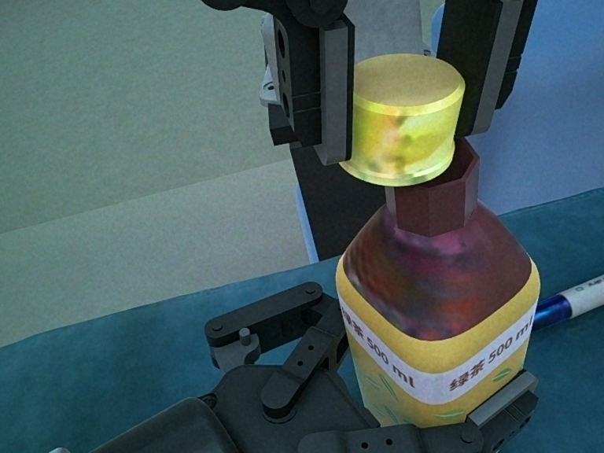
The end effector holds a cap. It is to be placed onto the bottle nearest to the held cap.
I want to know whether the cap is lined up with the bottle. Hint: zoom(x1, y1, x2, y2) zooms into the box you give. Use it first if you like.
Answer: zoom(260, 0, 550, 290)
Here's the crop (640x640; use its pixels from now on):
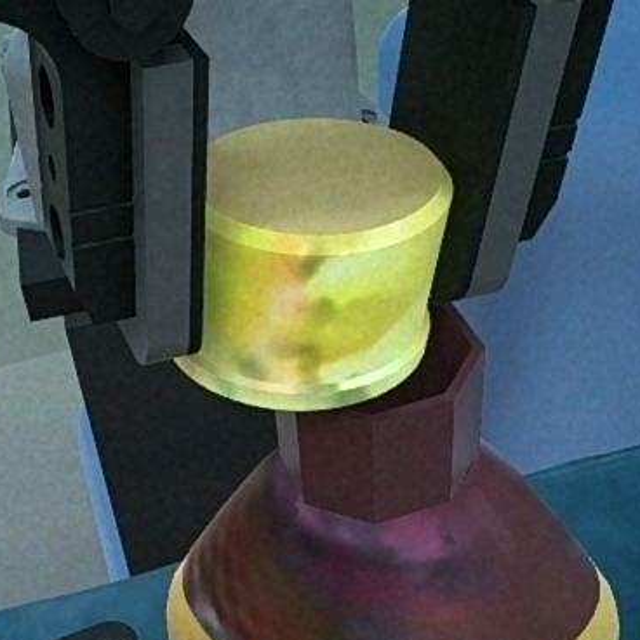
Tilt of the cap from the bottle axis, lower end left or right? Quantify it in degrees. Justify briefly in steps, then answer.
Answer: Lower end at (293, 332)
20 mm back along its center line: (308, 192)
If it were straight, that would be at (282, 199)
The difference has a component of 26.0 px right
At about 8.72 px/mm, that's 26.0 / 8.72 = 3.0 mm
Its back end leans asin(3.0 / 20) = 9° that way, so its lower end points left
So: 9° left
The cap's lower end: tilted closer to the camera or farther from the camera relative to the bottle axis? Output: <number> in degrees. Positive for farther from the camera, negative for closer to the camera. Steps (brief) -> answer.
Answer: Lower end at (293, 332)
20 mm back along its center line: (308, 192)
If it were straight, that would be at (282, 199)
The difference has a component of 5.8 px farther from the camera
At about 4.8 px/mm, that's 5.8 / 4.8 = 1.2 mm
Its back end leans asin(1.2 / 20) = 3° that way, so its lower end points closer to the camera
So: -3
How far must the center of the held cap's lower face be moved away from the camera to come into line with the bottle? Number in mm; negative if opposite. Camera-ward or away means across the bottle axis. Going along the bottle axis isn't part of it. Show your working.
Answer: Lower end at (293, 332), bottle at (373, 349)
Gap along the axis ≈ 6.4 mm
Pushed straight on, it lands at (296, 369)
Its miss has a component of 14.5 px closer to the camera
Scale that way ≈ 4.94 px/mm
Offset = 14.5 / 4.94 = 2.9 mm
So: +2.9
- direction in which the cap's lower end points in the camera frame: [0.03, 0.72, 0.70]
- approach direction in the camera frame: [0.19, 0.67, 0.71]
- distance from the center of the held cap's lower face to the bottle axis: 10.6 mm
